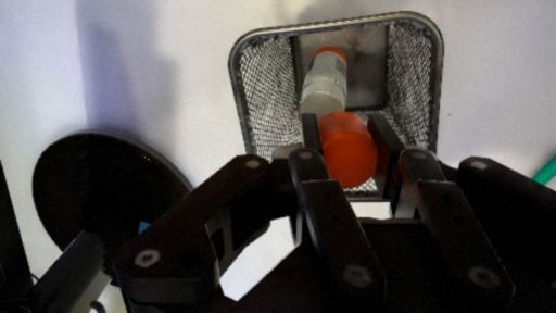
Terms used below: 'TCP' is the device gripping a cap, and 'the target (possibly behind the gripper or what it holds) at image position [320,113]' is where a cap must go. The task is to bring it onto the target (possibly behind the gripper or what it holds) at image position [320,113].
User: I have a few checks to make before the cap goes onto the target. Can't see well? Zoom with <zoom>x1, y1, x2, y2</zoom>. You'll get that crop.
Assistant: <zoom>270, 10, 430, 170</zoom>
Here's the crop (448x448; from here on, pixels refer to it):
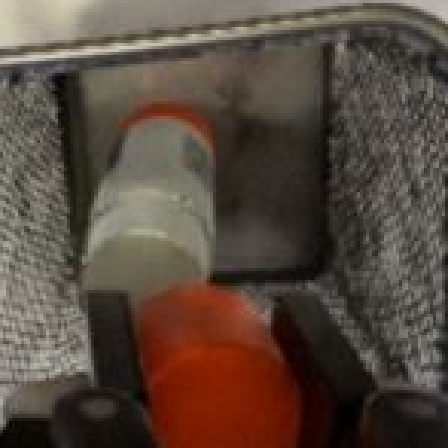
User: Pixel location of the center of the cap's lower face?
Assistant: [191, 359]
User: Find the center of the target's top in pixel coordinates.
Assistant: [141, 291]
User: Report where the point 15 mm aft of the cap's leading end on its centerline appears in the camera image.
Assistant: [205, 398]
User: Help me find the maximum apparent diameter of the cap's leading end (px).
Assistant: 163
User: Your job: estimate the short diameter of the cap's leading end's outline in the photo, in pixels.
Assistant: 144
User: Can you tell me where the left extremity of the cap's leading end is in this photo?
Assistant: [111, 357]
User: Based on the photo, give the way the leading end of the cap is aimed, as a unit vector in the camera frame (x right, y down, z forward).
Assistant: [0.01, -0.46, 0.89]
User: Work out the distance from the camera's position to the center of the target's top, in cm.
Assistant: 19.0 cm
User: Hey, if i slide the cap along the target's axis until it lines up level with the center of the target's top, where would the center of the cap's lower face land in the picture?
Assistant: [193, 315]
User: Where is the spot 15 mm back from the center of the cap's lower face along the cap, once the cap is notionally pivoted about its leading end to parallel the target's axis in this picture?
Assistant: [189, 401]
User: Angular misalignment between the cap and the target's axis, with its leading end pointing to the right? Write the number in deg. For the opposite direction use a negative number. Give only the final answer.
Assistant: -9
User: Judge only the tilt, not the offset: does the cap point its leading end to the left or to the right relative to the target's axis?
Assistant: left
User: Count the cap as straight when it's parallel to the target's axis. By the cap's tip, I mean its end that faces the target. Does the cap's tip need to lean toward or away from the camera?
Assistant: It needs to lean toward the camera.
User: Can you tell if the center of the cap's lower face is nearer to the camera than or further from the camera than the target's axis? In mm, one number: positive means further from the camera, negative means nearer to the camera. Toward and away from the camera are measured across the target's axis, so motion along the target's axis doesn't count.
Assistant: +4.0
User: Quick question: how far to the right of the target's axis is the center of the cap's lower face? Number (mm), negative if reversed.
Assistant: +9.9
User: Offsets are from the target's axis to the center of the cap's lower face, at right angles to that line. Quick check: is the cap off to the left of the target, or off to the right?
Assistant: It's off to the right.
